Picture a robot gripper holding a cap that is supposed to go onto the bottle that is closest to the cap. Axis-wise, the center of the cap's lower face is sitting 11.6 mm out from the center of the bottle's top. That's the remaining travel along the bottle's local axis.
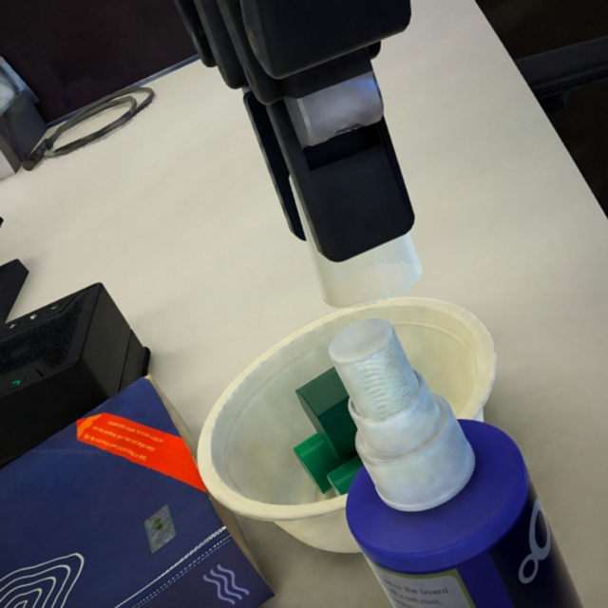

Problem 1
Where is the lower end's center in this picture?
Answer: (372, 284)

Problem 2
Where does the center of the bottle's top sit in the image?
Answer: (359, 338)

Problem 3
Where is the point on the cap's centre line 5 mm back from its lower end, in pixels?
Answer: (366, 265)

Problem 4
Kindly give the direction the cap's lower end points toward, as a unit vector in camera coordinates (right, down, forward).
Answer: [0.31, 0.88, 0.35]

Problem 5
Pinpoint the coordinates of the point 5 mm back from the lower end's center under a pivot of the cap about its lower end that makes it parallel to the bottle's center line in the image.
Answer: (364, 267)

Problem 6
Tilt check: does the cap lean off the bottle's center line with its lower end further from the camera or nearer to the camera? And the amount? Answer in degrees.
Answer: nearer, 7 deg

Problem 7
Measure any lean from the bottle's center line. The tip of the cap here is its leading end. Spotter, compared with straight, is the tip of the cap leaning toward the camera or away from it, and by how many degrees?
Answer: Toward the camera, 7°

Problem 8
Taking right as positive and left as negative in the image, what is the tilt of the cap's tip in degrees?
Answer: -7°

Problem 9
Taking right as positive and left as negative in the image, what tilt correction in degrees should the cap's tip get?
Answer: 7°
